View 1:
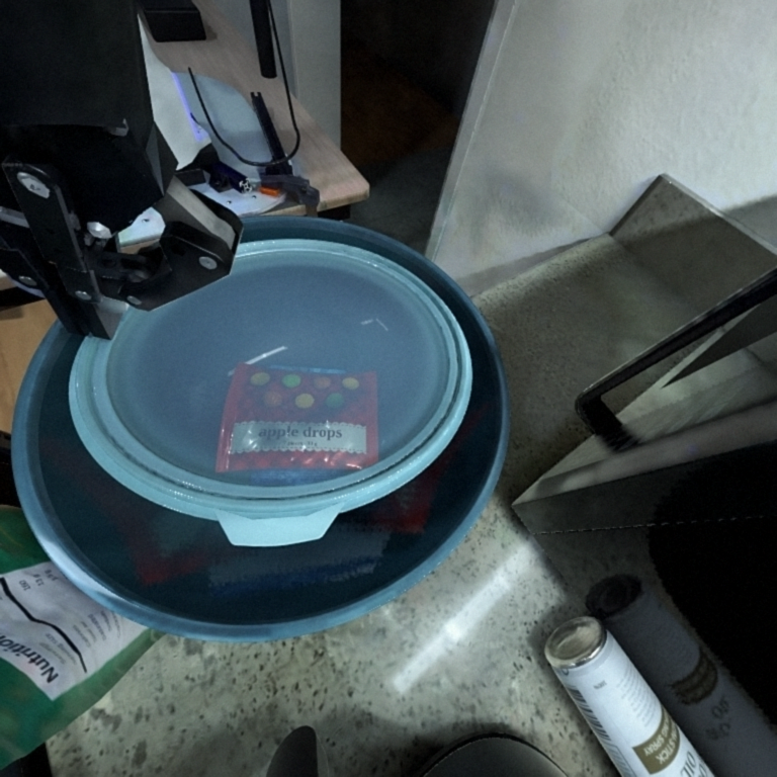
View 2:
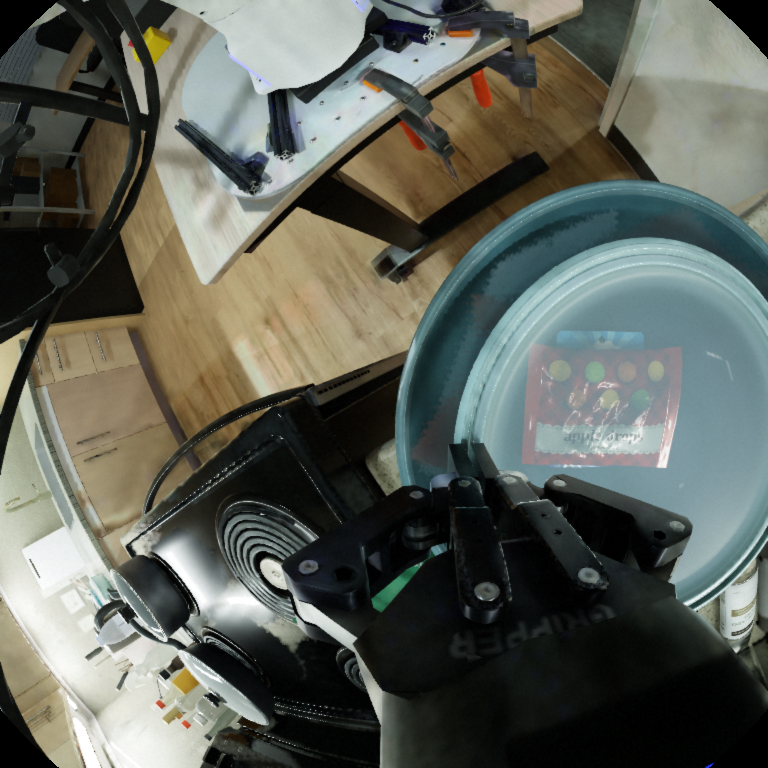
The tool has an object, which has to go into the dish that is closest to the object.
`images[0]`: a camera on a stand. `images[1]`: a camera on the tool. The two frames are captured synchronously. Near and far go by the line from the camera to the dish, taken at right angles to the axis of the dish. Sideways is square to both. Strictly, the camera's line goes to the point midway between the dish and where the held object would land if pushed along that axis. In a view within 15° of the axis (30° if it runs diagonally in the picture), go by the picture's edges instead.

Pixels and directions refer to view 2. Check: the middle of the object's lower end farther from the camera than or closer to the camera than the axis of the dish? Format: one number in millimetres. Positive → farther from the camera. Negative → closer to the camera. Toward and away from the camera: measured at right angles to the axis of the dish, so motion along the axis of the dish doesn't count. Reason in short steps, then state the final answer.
View 2: leading end at (653, 462), dish at (644, 451)
View 1: leading end at (294, 349), dish at (296, 361)
Let g be the gap along the axis, d the offset away from view 2's camera, and s the offset downward in view 2
s ≈ 0.0 mm
In view 2 it looks 7.7 mm out along the axis: 0.51 g + 0.86 d = 7.7
In view 1 it looks 7.9 mm out along the axis: 0.54 g - 0.72 d - 0.43 s = 7.9
Solving: g = 14.8 mm, d = 0.2 mm
Answer: +0.2
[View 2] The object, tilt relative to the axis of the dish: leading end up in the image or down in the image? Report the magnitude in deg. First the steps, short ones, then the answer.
Leading end at (653, 462)
10 mm back along its center line: (659, 467)
If it were straight, that would be at (659, 470)
The difference has a component of 2.7 px up in the image
At about 1.95 px/mm, that's 2.7 / 1.95 = 1.4 mm
Its tail end leans asin(1.4 / 10) = 8° that way, so its leading end points down in the image
Answer: 8° down
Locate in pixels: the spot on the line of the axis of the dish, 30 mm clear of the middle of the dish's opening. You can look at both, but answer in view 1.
(290, 334)
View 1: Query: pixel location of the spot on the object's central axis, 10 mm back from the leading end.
(292, 337)
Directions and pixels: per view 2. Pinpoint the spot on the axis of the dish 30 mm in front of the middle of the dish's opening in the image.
(662, 474)
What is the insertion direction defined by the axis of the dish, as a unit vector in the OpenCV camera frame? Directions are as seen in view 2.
[0.37, -0.20, 0.91]
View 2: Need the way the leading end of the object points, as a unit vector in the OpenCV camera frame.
[0.37, -0.01, 0.93]
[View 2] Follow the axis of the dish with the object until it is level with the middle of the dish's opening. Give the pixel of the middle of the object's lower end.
(644, 451)
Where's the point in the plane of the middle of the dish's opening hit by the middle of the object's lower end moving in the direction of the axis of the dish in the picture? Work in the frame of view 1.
(297, 361)
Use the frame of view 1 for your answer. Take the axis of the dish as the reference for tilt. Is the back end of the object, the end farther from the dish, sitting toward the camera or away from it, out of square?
Away from it
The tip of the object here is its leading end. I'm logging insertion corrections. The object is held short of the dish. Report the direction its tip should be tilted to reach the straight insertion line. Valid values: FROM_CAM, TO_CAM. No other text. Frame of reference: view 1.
FROM_CAM
